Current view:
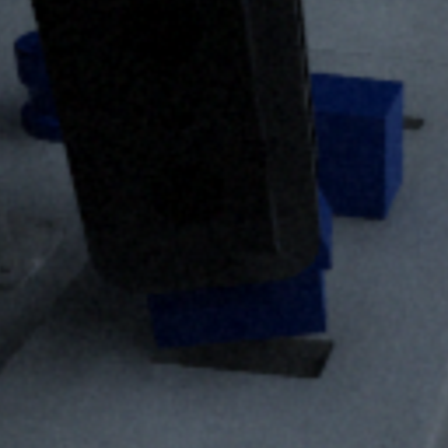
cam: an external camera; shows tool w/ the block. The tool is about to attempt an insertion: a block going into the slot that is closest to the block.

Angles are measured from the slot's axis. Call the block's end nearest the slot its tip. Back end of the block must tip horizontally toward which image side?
Right
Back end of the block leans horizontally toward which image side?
Left
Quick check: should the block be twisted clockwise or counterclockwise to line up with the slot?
clockwise
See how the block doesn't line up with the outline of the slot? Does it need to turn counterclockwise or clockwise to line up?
clockwise
